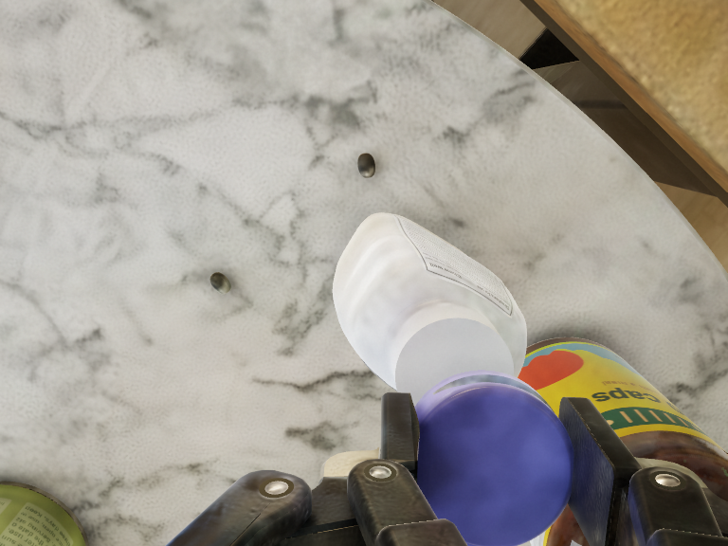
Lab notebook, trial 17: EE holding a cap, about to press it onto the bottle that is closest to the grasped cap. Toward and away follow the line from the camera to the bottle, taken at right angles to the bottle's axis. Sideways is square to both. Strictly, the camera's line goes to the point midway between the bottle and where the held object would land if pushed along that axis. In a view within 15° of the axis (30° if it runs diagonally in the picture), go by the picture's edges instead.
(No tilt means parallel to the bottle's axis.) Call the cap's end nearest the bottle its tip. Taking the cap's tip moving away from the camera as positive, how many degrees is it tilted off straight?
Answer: 7°
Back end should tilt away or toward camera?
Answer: away
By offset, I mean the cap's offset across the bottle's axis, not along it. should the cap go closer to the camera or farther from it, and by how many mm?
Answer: closer to the camera, 6.5 mm
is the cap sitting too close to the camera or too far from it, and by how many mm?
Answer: too far from the camera, 6.5 mm
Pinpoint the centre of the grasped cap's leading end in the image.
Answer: (481, 447)
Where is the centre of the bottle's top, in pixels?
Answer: (454, 375)
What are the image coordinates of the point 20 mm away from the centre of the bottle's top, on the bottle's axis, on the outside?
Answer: (467, 405)
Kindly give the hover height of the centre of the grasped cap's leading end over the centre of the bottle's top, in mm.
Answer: 31.1
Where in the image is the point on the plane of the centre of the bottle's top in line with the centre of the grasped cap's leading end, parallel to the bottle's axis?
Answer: (460, 395)
